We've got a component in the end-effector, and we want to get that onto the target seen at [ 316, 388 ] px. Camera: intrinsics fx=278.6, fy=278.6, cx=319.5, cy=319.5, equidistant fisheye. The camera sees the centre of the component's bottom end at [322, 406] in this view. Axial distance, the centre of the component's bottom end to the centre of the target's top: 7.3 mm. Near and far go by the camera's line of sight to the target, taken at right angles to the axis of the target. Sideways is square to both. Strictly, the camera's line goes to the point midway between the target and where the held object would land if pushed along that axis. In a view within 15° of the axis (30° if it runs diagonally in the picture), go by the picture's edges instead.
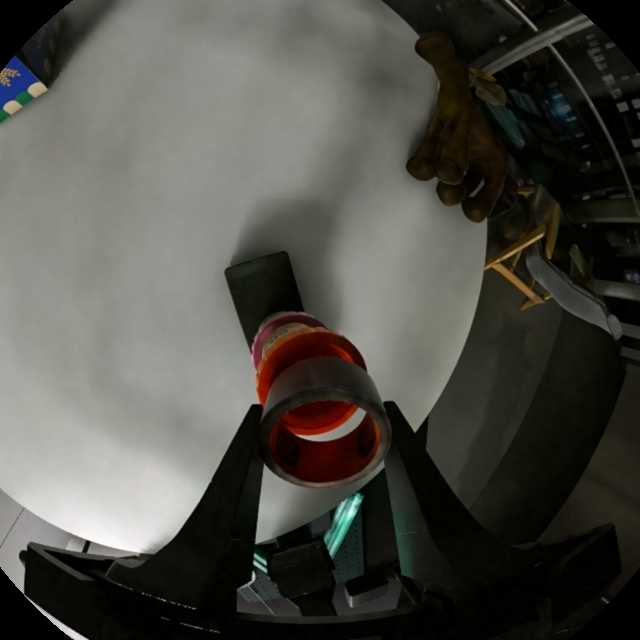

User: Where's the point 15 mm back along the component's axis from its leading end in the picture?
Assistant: [324, 428]
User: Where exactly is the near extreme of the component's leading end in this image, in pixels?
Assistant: [294, 361]
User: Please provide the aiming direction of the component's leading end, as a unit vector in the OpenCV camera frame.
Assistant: [-0.03, -0.26, 0.97]
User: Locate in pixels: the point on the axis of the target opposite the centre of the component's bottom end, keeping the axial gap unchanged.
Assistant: [321, 396]
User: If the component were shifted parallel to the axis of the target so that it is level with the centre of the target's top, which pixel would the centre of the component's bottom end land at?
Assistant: [318, 399]
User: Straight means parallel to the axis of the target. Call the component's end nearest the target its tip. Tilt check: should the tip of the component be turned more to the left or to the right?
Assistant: left
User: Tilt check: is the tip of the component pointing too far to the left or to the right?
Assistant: right
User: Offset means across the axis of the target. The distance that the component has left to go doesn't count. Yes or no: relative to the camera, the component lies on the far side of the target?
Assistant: Yes
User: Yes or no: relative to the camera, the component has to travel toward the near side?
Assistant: Yes
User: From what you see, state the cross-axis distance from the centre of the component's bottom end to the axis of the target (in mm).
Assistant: 5
